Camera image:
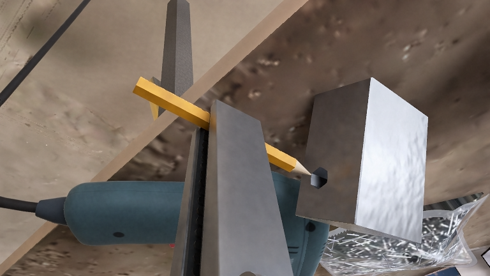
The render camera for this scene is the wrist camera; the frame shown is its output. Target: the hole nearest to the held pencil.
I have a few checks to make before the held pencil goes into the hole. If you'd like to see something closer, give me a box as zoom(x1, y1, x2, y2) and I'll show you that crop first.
zoom(250, 110, 350, 210)
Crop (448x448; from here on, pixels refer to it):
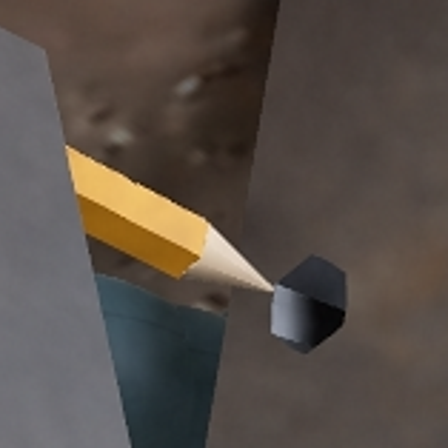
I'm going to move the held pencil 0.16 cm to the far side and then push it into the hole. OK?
Not yet. That move goes the wrong way. Tilt the held pencil's back end 6° toward the bottom of the picture and 9° to the near side, pivoting on its leading end. Move the held pencil 0.16 cm to the near side. Then push it straight in.
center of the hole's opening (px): (308, 304)
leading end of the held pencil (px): (271, 290)
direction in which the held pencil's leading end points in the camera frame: [0.83, 0.43, 0.35]
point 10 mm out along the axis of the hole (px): (243, 279)
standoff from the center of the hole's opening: 0.42 cm
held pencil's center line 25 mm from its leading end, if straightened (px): (95, 223)
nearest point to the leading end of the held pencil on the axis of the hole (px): (281, 293)
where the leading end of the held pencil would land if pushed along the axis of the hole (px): (298, 300)
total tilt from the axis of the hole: 10°
